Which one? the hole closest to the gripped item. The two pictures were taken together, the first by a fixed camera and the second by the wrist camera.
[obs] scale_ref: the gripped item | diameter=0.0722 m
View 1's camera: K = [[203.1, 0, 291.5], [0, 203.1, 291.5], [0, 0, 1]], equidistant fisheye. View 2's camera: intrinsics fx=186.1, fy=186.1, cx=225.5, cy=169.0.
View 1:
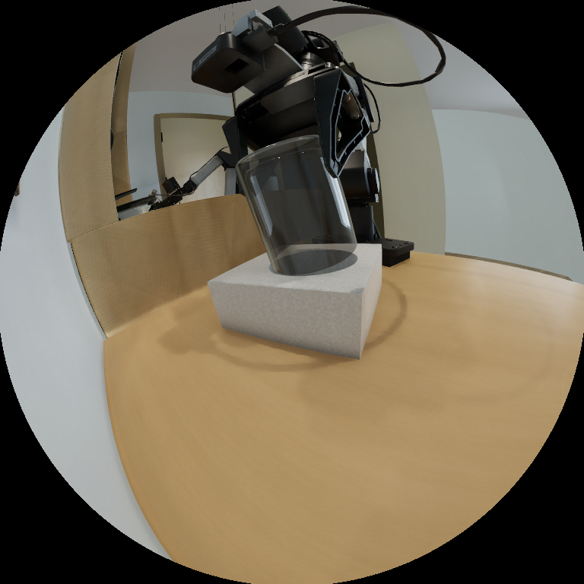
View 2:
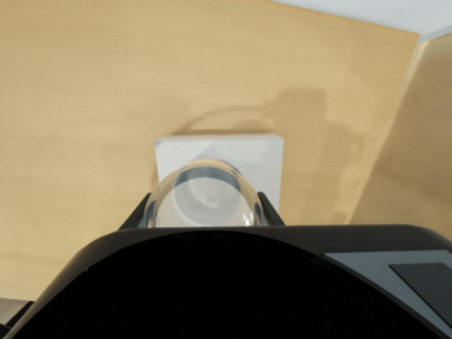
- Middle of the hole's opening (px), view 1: (312, 260)
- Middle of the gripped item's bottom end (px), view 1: (313, 250)
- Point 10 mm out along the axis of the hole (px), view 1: (311, 248)
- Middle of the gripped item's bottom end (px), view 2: (206, 194)
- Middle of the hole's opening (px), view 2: (210, 193)
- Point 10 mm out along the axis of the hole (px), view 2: (210, 198)
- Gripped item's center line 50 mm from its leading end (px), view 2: (206, 207)
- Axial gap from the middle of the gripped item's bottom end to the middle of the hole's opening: 0.94 cm
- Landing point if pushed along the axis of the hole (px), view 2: (207, 190)
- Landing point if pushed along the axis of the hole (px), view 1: (314, 261)
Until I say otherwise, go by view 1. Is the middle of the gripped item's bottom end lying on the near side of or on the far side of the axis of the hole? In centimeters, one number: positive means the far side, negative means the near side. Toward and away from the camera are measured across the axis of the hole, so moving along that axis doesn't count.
-0.46
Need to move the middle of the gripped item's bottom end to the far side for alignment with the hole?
Yes
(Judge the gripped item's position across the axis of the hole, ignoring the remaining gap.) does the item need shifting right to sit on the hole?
no
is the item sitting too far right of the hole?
yes
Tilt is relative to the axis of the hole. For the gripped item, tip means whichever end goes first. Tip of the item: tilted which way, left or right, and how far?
9° to the right
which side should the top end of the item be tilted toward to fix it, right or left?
right
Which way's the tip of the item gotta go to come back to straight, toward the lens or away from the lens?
Toward
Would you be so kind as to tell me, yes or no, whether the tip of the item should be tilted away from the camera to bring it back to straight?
No
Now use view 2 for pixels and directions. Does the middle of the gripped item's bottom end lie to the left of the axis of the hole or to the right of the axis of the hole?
Left
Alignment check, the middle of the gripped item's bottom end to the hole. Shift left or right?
Right
